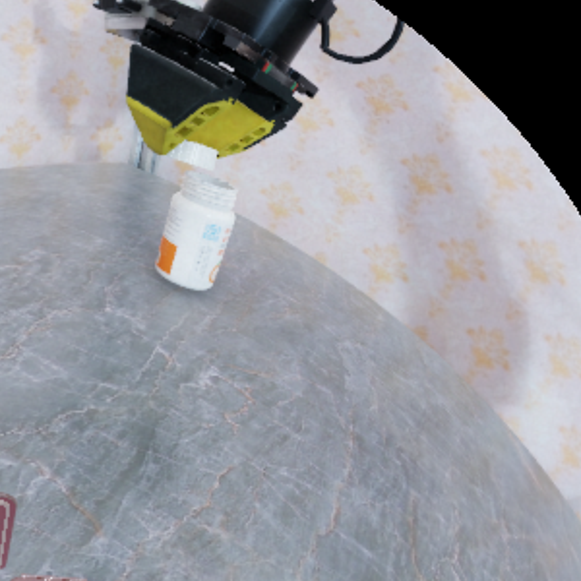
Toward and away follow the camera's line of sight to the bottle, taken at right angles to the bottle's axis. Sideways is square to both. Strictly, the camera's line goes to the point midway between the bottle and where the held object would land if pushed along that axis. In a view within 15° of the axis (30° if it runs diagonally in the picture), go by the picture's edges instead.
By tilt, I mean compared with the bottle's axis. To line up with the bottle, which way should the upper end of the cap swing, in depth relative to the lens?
Toward the lens

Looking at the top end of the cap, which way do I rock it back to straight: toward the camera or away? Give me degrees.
Toward the camera, 8°

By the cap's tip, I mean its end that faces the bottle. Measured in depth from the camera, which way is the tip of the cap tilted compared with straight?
Toward the camera

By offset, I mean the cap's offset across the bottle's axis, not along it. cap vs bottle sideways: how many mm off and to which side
21.8 mm, left
